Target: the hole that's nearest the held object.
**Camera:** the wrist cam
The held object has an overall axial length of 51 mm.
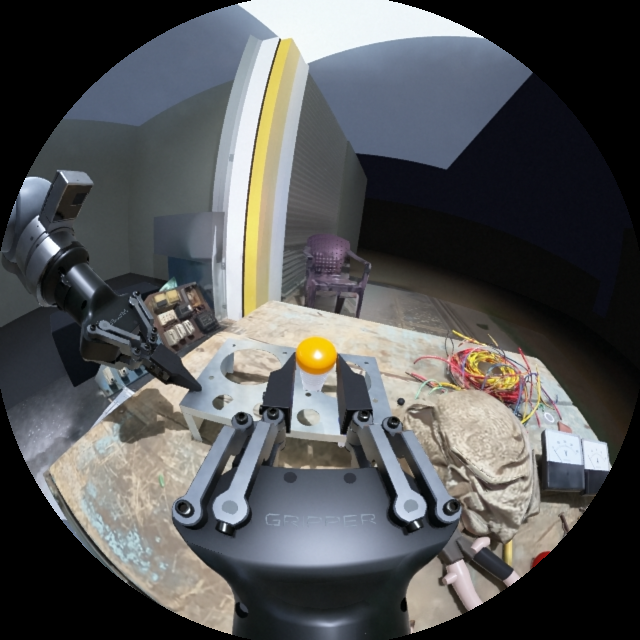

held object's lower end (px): (312, 386)
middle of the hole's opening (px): (308, 417)
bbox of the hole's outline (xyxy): [296, 408, 320, 426]
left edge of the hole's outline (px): (296, 415)
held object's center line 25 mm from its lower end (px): (314, 370)
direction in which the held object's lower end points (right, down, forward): [-0.09, 0.71, 0.70]
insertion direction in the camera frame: [-0.12, 0.90, 0.41]
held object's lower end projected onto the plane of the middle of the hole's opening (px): (308, 413)

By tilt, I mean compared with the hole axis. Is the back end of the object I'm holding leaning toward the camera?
Yes.

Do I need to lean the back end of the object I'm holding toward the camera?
No.

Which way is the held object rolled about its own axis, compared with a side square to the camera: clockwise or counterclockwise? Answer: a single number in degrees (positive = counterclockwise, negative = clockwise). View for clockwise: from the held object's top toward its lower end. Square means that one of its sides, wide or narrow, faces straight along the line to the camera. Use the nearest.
5

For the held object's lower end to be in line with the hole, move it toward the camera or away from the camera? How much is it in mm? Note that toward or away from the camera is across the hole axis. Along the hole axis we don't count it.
4.0 mm toward
